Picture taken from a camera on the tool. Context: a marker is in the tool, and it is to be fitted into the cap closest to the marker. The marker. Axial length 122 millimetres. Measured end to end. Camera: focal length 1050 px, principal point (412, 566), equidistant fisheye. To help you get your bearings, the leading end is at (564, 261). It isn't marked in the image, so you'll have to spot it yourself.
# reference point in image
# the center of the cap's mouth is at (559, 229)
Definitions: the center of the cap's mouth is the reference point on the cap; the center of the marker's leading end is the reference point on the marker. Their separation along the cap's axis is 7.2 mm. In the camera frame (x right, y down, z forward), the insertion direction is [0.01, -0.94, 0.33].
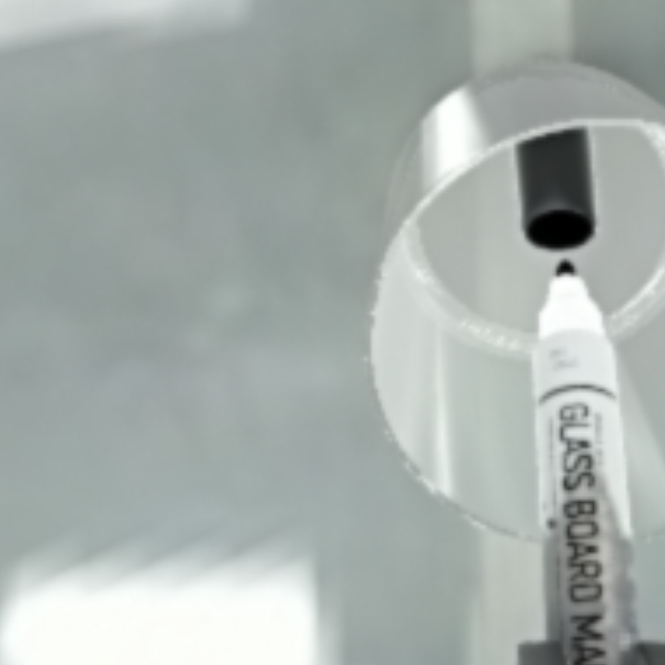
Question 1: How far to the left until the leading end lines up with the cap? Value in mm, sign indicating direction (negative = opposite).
+0.5

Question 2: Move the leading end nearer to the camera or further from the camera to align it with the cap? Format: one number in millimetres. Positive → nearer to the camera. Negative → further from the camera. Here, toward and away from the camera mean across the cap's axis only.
+1.6

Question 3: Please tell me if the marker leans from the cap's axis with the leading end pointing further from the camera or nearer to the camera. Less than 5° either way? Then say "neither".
Further

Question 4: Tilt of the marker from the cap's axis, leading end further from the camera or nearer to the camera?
Further

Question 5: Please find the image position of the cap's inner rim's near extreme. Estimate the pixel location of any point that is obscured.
(558, 209)

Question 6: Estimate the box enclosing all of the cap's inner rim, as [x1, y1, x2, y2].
[527, 209, 591, 248]

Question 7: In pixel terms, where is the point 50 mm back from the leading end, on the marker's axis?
(581, 467)

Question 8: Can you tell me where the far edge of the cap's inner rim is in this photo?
(561, 248)

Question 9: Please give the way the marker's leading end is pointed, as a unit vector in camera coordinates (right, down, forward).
[0.02, -0.90, 0.43]

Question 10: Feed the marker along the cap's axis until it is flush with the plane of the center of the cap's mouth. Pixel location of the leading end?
(562, 233)
